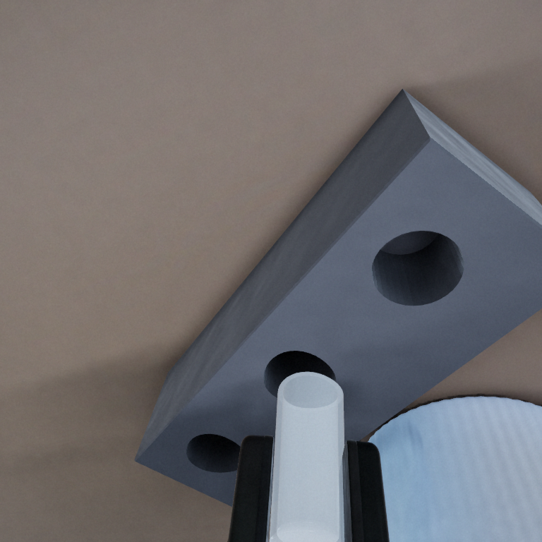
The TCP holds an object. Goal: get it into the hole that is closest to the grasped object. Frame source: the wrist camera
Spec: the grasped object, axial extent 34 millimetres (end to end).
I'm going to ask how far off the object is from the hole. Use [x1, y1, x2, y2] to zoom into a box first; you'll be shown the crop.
[190, 272, 460, 542]
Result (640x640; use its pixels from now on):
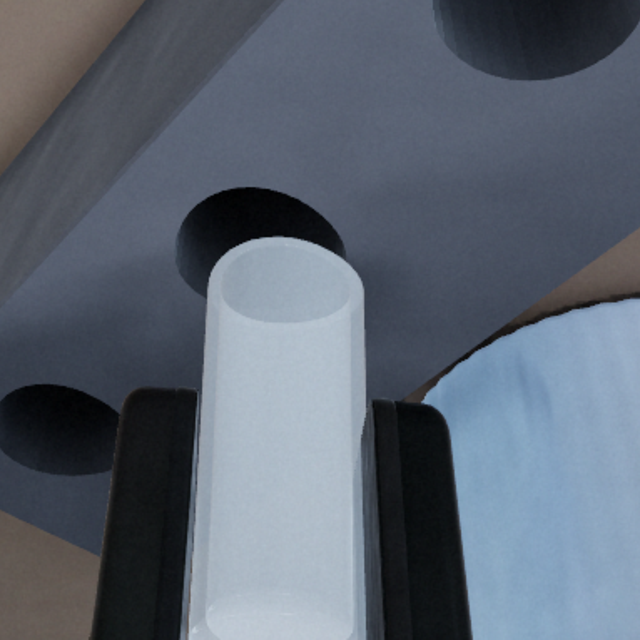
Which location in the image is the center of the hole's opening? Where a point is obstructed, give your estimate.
[257, 253]
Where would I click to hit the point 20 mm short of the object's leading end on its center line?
[280, 476]
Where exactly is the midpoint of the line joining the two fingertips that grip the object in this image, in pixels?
[279, 456]
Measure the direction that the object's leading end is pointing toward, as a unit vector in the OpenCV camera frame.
[0.08, -0.64, 0.76]
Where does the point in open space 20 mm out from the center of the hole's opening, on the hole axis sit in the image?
[246, 421]
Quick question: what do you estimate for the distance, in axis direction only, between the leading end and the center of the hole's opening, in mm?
2.0
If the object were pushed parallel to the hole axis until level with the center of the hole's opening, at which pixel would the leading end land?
[284, 271]
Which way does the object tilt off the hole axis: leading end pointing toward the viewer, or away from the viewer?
Toward
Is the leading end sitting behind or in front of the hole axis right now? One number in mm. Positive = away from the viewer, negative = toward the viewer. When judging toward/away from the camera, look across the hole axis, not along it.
2.4
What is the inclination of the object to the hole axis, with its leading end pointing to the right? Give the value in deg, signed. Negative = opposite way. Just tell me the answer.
-1
